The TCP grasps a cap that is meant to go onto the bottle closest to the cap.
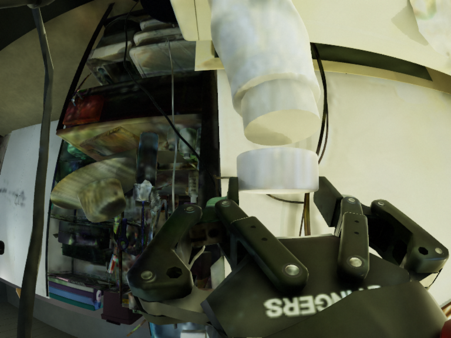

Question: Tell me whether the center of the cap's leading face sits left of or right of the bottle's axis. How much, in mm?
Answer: Left, 7.5 mm
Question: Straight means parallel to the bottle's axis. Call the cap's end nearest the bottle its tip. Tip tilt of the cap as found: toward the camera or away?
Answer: As found, the tip is tilted 7.1° toward the camera.
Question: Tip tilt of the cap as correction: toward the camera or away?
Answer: As correction, the tip should be tilted 7.1° away from the camera.
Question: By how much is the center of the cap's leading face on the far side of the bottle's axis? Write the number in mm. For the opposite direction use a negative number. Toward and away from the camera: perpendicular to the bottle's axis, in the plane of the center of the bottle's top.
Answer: 16.6
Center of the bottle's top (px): (283, 130)
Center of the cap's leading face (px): (277, 156)
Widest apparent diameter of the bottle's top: 77 px
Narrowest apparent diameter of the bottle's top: 35 px
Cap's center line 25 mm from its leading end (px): (277, 190)
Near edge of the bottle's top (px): (280, 109)
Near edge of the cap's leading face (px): (273, 146)
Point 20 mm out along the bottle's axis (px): (287, 156)
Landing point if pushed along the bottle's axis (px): (274, 141)
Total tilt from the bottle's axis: 9.6°
